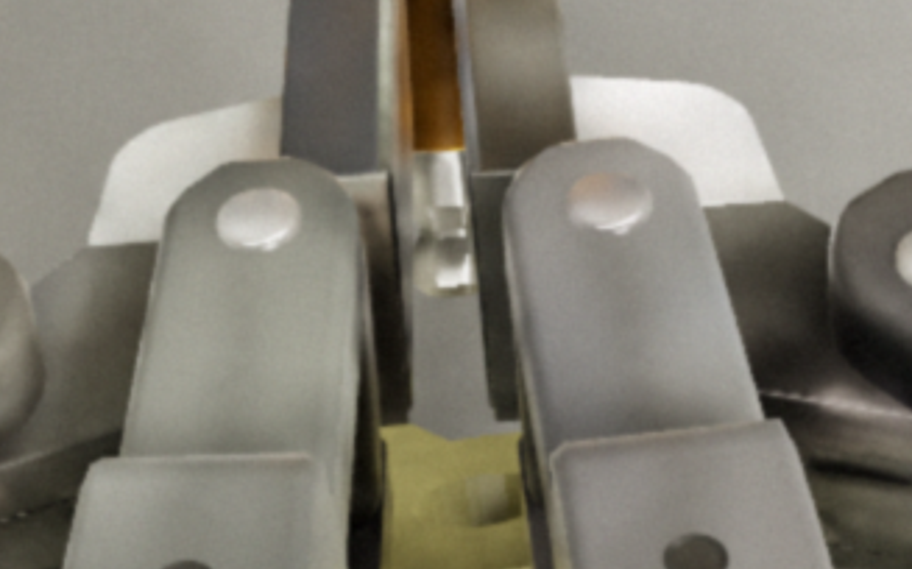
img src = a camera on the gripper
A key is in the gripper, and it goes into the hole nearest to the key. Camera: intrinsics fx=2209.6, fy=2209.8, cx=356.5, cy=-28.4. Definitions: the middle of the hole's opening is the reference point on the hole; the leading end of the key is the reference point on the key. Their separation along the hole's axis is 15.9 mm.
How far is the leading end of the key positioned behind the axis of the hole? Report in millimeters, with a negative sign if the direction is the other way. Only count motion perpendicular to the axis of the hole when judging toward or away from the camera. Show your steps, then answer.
Leading end at (454, 292), hole at (482, 499)
Gap along the axis ≈ 15.9 mm
Pushed straight in, it lands at (486, 489)
Its miss has a component of 9.5 px away from the viewer
Scale that way ≈ 4.69 px/mm
Offset = 9.5 / 4.69 = 2.0 mm
Final answer: 2.0
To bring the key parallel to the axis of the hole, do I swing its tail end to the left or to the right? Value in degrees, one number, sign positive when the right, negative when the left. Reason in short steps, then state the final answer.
Leading end at (454, 292)
10 mm back along its center line: (444, 163)
If it were straight, that would be at (434, 166)
The difference has a component of 10.7 px to the right
At about 13.07 px/mm, that's 10.7 / 13.07 = 0.8 mm
Its tail end leans asin(0.8 / 10) = 5° that way, so its leading end points to the left
Final answer: -5
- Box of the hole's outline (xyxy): [413, 473, 551, 528]
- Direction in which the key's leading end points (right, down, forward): [0.08, 1.00, 0.03]
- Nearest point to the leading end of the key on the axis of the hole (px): (449, 300)
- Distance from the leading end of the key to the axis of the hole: 2.1 mm
